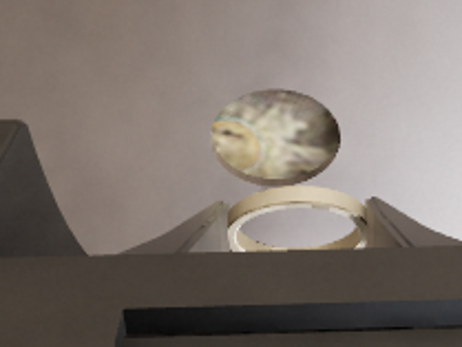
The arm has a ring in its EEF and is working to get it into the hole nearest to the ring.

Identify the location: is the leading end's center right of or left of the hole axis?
Right

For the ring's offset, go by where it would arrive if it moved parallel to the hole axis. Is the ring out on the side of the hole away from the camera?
Yes

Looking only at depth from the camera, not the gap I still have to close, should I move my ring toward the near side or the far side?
Toward the near side.

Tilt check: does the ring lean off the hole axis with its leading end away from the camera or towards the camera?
Towards

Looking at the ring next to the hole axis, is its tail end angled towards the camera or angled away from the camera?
Away
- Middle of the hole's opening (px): [275, 139]
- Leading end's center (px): [297, 220]
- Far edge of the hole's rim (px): [275, 187]
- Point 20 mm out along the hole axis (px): [272, 216]
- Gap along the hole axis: 19.1 mm
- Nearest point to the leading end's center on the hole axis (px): [273, 212]
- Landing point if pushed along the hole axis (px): [297, 147]
